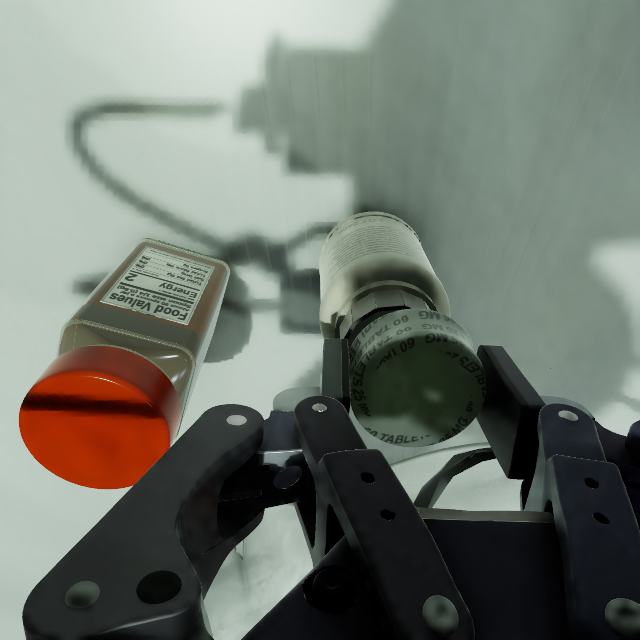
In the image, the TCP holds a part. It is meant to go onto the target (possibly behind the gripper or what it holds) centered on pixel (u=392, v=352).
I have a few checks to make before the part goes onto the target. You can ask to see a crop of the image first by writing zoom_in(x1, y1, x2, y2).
zoom_in(260, 220, 520, 480)
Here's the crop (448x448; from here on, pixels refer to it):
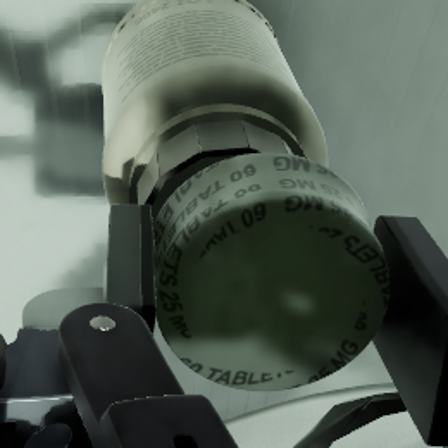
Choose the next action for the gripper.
Move the part 4.3 mm left. Then guide it straight on.
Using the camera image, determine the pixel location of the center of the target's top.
[228, 227]
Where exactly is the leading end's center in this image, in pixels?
[259, 252]
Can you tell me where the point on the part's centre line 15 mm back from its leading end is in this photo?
[272, 301]
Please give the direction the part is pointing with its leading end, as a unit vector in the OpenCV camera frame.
[0.00, -0.46, 0.89]
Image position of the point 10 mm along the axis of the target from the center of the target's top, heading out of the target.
[235, 256]
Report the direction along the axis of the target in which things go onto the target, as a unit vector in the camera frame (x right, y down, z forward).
[-0.01, -0.46, 0.89]
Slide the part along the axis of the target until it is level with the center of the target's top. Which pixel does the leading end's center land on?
[251, 223]
